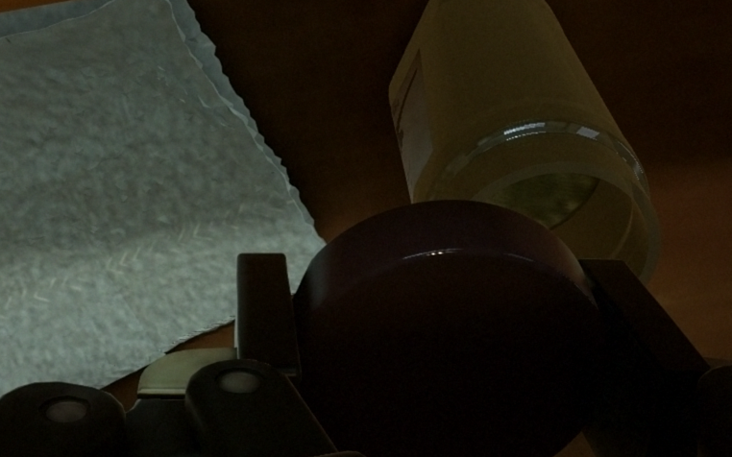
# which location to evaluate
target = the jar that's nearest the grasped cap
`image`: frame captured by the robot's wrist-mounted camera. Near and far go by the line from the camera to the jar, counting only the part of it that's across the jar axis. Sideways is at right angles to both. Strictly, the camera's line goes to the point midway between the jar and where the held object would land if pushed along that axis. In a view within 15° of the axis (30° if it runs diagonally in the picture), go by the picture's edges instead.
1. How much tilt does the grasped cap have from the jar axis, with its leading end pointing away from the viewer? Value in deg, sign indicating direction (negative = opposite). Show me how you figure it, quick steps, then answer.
Leading end at [434, 329]
10 mm back along its center line: [444, 375]
If it were straight, that would be at [443, 373]
The difference has a component of 1.6 px away from the viewer
At about 5.69 px/mm, that's 1.6 / 5.69 = 0.3 mm
Its back end leans asin(0.3 / 10) = 2° that way, so its leading end points toward the viewer
Final answer: -2
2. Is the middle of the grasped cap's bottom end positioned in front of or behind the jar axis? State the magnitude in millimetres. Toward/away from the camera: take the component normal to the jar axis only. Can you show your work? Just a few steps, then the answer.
Leading end at [434, 329], jar at [548, 259]
Gap along the axis ≈ 35.2 mm
Pushed straight on, it lands at [408, 205]
Its miss has a component of 91.8 px toward the viewer
Scale that way ≈ 4.85 px/mm
Offset = 91.8 / 4.85 = 18.9 mm
Final answer: 18.9 mm in front
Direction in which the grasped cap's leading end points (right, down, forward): [-0.01, -0.59, 0.81]
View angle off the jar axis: 36 degrees
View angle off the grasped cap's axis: 39 degrees
